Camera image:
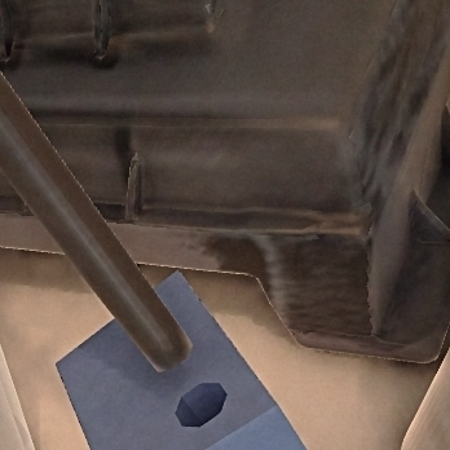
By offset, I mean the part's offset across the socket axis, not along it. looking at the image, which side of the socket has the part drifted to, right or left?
right
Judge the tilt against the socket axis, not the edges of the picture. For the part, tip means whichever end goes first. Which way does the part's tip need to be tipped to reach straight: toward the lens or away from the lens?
Away from the lens, by 12°.
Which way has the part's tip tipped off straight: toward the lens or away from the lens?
Toward the lens, by 12°.
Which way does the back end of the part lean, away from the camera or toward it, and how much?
Away from the camera, 12 degrees.
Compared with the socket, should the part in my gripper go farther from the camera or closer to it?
It should go closer to the camera.
